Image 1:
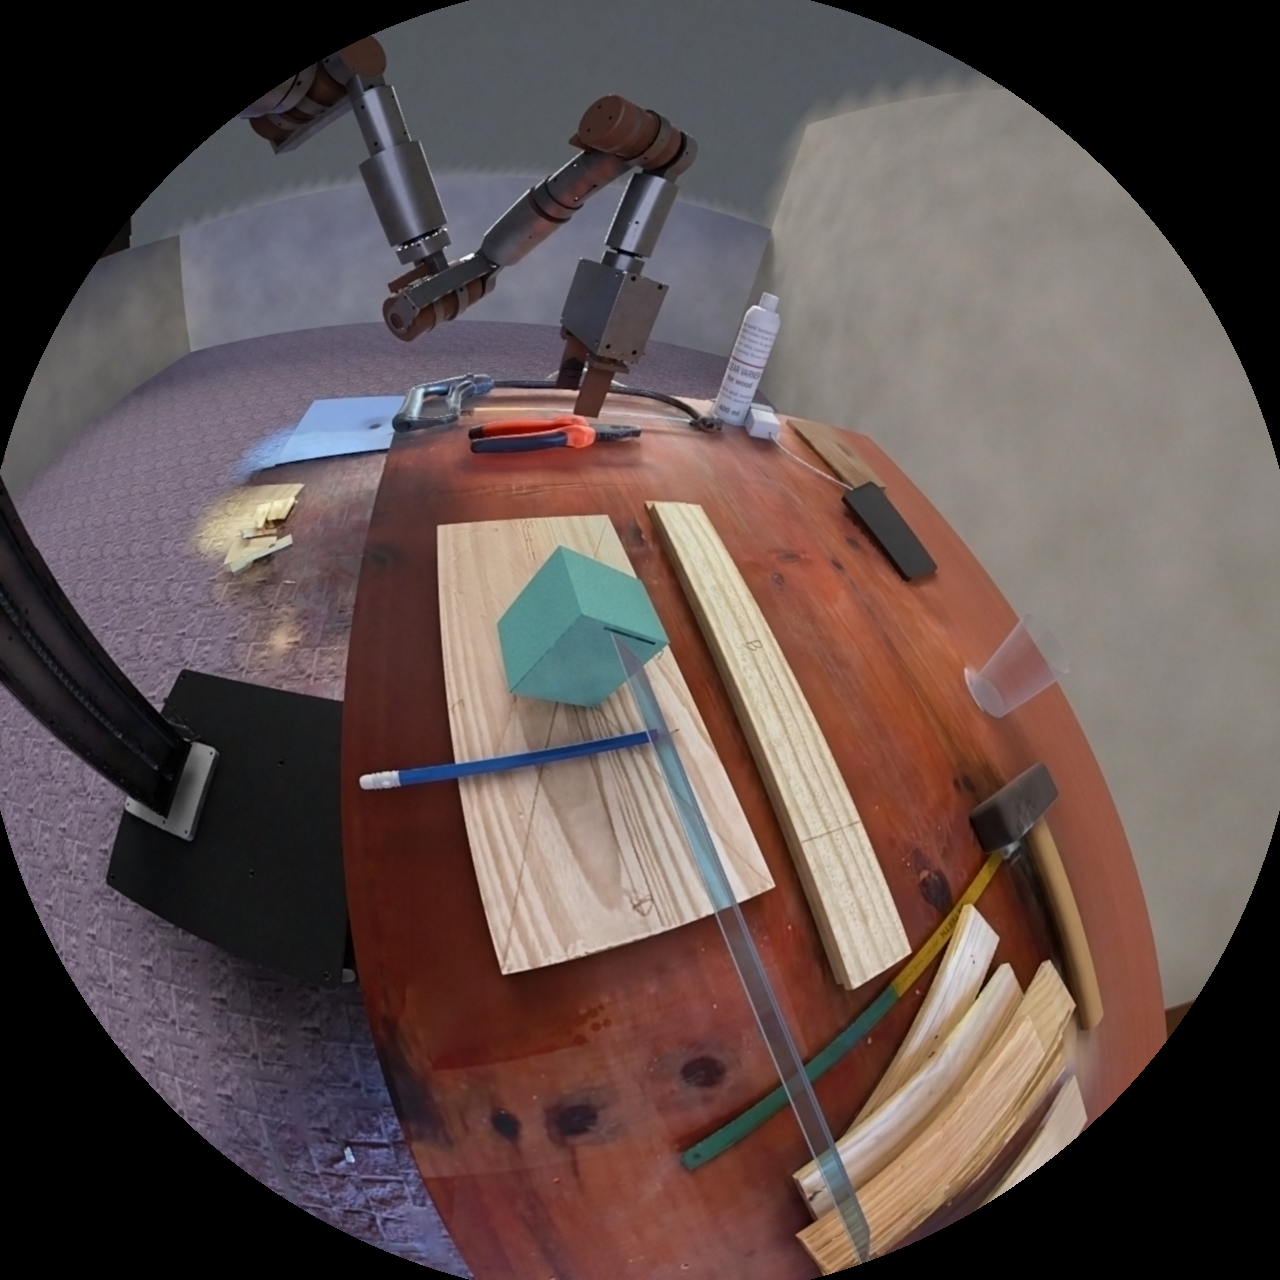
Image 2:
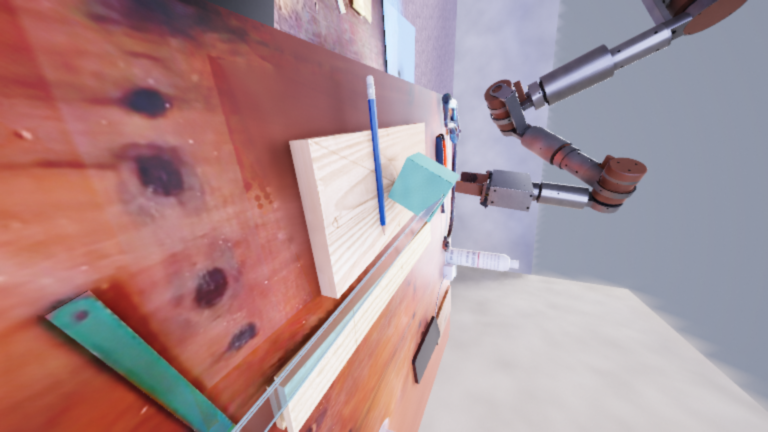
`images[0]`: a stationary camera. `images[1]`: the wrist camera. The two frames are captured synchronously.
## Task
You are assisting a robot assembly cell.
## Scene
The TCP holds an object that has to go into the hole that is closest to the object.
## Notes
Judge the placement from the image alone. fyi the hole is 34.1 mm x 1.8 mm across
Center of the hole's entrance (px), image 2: [436, 205]
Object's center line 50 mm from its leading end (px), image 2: [420, 219]

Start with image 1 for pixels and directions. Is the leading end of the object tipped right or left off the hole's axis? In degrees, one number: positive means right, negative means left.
0
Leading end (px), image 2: [432, 204]

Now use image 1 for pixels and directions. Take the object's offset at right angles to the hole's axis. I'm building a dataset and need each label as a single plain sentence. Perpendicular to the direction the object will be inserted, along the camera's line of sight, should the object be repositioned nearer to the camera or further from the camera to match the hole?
It should be repositioned nearer to the camera.

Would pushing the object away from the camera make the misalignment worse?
Yes
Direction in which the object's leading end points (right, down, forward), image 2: [0.41, -0.34, 0.84]

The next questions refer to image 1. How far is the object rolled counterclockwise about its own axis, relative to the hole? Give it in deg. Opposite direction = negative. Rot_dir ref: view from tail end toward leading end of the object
-22

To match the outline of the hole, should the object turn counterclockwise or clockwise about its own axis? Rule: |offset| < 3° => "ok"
Counterclockwise

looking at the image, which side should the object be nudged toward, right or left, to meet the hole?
right

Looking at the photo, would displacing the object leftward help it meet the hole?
No
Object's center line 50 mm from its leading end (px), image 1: [663, 743]
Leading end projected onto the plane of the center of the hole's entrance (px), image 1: [624, 641]
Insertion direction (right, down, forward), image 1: [-0.32, -0.77, 0.56]
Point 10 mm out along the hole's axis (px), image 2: [434, 208]
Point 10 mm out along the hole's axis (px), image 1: [637, 653]
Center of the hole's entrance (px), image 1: [631, 636]
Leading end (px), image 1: [626, 648]
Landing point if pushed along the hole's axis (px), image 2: [433, 203]

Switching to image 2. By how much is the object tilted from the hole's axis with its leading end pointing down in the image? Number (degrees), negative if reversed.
1

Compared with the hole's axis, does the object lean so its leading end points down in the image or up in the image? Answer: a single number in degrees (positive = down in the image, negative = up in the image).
1

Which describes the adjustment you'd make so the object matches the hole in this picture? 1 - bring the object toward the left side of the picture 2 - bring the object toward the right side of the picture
2

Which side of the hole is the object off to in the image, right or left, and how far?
Left, 3.9 mm
